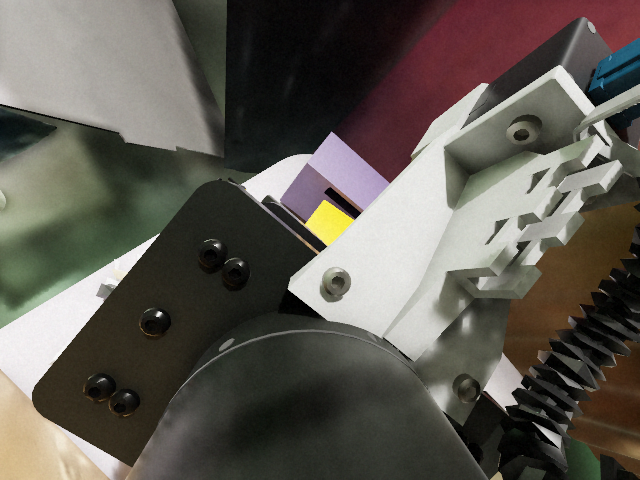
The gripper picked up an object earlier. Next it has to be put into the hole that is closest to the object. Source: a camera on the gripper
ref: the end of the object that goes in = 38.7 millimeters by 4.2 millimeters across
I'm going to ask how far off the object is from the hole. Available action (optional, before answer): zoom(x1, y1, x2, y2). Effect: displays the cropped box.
zoom(270, 140, 380, 250)
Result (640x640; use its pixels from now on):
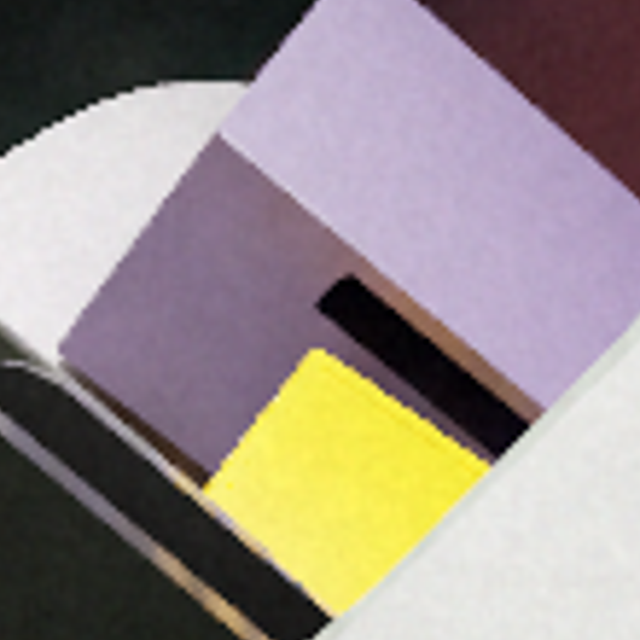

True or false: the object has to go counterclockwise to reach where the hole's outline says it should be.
False.

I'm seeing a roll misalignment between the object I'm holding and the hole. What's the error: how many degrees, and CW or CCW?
12° CCW

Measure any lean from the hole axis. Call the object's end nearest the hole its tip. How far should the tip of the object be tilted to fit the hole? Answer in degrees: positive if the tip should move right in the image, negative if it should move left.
-3°
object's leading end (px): (437, 437)
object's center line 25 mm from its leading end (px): (342, 578)
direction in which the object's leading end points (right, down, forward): [0.50, -0.71, 0.50]
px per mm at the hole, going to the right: 7.8
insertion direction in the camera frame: [0.45, -0.74, 0.51]
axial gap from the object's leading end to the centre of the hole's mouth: 7.2 mm
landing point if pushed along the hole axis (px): (460, 399)
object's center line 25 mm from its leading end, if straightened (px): (353, 584)
